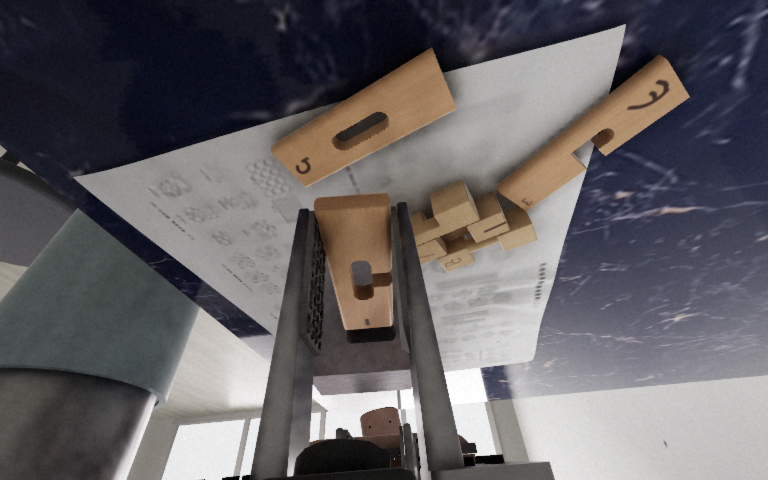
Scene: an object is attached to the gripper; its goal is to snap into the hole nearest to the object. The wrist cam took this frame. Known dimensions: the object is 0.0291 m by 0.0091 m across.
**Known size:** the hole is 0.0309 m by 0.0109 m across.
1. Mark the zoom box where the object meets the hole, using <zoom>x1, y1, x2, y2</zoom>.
<zoom>280, 140, 490, 350</zoom>
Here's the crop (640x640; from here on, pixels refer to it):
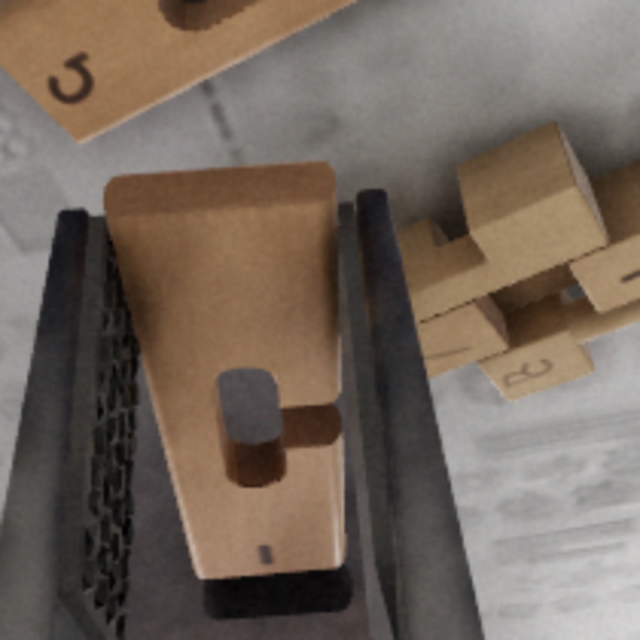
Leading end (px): (269, 553)
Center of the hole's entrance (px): (277, 590)
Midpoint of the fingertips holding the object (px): (231, 261)
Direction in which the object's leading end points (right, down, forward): [0.03, 0.70, 0.72]
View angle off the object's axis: 30 deg
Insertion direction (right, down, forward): [0.06, 0.65, 0.76]
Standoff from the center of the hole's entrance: 17.2 mm
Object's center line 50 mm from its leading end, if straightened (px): (238, 406)
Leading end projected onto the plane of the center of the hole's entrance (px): (277, 591)
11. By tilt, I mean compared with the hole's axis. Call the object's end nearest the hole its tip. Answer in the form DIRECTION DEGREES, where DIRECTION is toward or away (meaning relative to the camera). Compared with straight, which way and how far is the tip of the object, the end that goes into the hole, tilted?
toward 3
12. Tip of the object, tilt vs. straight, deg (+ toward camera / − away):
3°
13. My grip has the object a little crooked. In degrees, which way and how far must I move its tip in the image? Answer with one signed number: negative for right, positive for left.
-2°
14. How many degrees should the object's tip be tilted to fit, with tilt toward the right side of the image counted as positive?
2°
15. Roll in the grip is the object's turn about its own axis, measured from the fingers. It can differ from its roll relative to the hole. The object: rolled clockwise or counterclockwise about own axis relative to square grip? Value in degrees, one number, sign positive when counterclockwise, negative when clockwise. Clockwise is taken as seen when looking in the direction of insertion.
1
